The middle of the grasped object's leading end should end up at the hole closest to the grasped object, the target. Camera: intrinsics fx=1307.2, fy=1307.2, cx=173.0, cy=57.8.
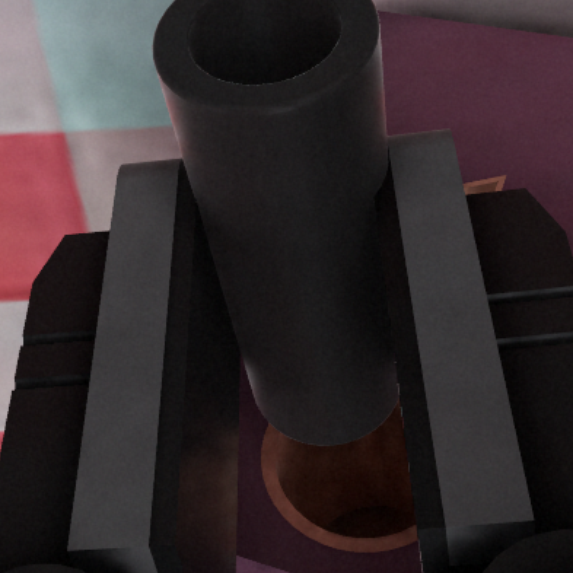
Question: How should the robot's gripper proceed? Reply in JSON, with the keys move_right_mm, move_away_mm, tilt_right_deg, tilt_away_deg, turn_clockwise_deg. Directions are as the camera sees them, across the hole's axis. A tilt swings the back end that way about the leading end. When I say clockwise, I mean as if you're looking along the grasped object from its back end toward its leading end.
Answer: {"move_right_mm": 2.4, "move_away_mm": -0.7, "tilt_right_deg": 1, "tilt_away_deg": 1, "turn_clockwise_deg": 0}
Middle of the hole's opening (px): (363, 454)
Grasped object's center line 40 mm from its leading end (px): (272, 75)
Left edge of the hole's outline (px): (275, 464)
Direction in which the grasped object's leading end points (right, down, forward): [0.18, 0.73, 0.66]
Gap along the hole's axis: 11.7 mm
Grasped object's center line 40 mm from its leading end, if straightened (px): (278, 71)
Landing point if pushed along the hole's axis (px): (338, 450)
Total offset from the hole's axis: 2.5 mm
